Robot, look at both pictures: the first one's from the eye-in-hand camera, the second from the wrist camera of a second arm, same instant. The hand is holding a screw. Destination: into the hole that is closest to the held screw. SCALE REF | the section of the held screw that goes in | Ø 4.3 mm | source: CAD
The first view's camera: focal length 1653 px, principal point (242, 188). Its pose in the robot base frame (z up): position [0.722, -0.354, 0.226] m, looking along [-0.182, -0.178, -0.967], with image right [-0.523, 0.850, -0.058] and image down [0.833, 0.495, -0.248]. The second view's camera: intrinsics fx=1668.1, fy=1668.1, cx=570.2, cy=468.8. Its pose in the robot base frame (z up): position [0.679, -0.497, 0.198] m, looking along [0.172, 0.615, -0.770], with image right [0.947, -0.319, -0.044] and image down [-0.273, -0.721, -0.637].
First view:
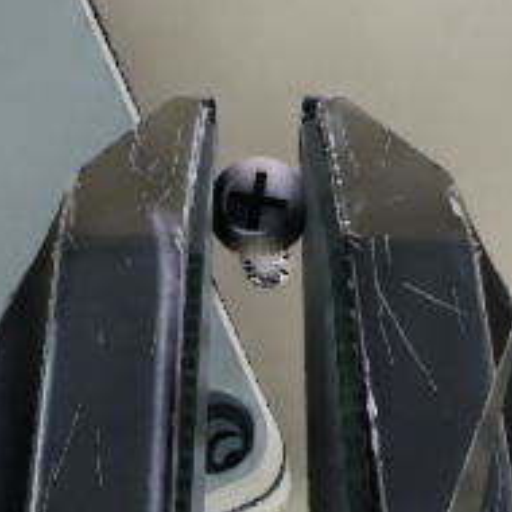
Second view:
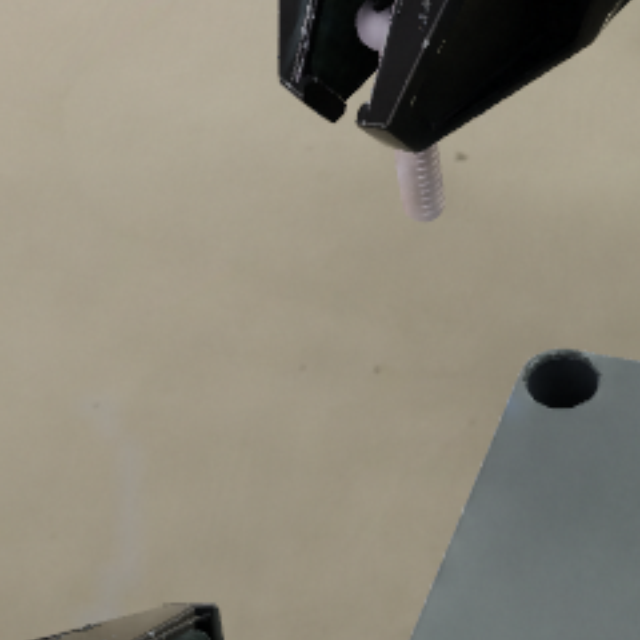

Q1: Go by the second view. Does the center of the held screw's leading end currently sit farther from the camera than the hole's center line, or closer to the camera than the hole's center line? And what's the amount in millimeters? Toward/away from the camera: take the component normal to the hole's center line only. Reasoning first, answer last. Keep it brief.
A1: Bottom at (425, 211), hole at (562, 380)
Gap along the axis ≈ 29.1 mm
Pushed straight in, it lands at (454, 409)
Its miss has a component of 17.5 px closer to the camera
Scale that way ≈ 6.61 px/mm
Offset = 17.5 / 6.61 = 2.6 mm
Answer: Closer, 2.6 mm
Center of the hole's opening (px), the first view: (213, 431)
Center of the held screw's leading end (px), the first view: (268, 266)
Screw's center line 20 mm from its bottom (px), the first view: (259, 213)
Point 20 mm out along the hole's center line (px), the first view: (196, 407)
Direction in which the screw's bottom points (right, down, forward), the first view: [0.05, 0.24, 0.97]
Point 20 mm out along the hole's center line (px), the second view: (553, 248)
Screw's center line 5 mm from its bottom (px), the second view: (419, 171)
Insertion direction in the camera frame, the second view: [0.04, 0.64, 0.77]
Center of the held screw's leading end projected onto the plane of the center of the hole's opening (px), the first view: (280, 324)
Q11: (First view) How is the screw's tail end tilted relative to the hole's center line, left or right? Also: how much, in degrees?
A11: Right, 1 degree
